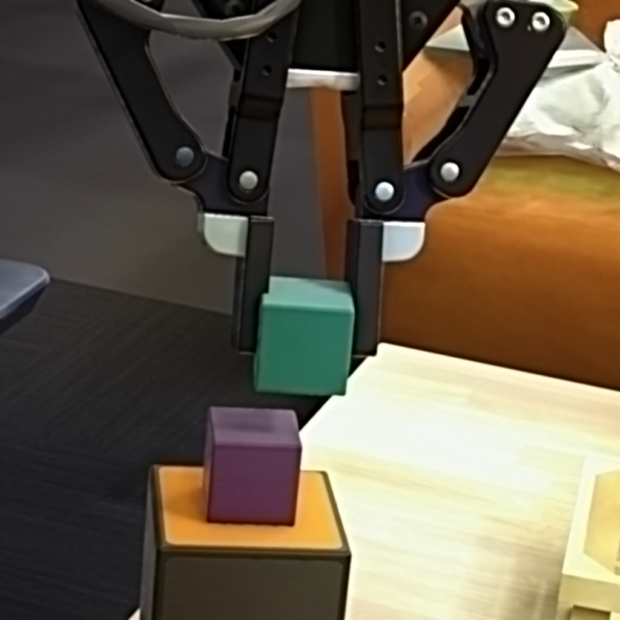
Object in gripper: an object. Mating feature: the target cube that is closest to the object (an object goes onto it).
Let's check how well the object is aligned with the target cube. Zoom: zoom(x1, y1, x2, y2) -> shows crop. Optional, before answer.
zoom(130, 230, 410, 510)
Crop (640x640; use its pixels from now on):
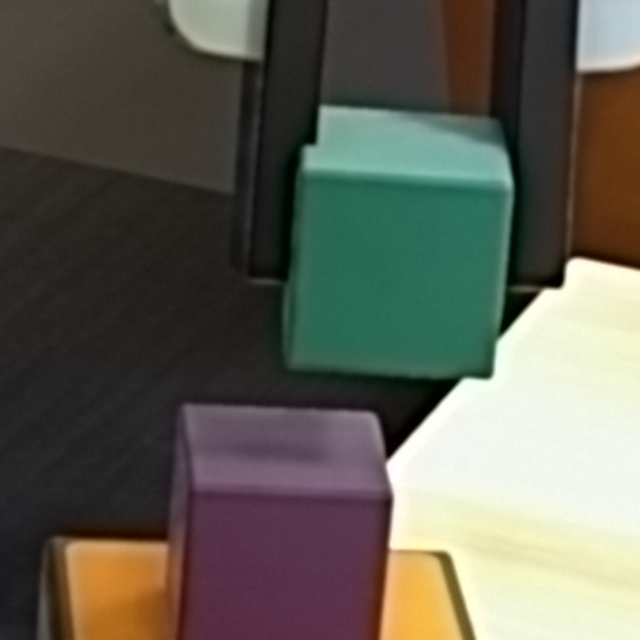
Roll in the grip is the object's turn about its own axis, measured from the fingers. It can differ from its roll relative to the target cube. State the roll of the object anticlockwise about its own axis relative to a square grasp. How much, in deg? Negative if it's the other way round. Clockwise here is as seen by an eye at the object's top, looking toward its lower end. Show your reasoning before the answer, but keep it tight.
Across its lower end, its midline runs from (283, 332) to (489, 345)
Square in the fingers, that would run from (283, 335) to (488, 342)
So it's rolled about 5° clockwise
Final answer: -5
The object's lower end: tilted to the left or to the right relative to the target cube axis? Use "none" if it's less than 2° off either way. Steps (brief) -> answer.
Lower end at (386, 338)
20 mm back along its center line: (400, 183)
If it were straight, that would be at (401, 185)
The difference has a component of 1.6 px to the left
At about 8.33 px/mm, that's 1.6 / 8.33 = 0.2 mm
Its top leans asin(0.2 / 20) = 1° that way, so its lower end points to the right
Final answer: none
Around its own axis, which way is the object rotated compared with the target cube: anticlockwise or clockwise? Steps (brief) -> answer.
Across its lower end, its midline runs from (283, 332) to (489, 345)
Matched to the target cube, that would run from (283, 334) to (489, 343)
So it's rolled about 4° clockwise
Final answer: clockwise
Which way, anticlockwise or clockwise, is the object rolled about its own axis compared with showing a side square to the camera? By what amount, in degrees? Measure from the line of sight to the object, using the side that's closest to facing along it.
anticlockwise, 3°
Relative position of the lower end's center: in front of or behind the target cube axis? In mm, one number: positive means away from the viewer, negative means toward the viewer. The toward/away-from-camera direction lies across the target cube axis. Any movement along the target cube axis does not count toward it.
-1.8
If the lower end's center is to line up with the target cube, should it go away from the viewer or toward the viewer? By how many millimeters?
away, 1.8 mm
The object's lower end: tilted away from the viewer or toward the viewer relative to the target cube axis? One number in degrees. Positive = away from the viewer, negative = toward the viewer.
-1
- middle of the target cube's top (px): (285, 447)
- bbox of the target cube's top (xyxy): [177, 401, 397, 494]
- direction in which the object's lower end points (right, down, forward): [-0.08, 0.94, 0.32]
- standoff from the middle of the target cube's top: 16.3 mm
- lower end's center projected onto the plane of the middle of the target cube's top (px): (374, 461)
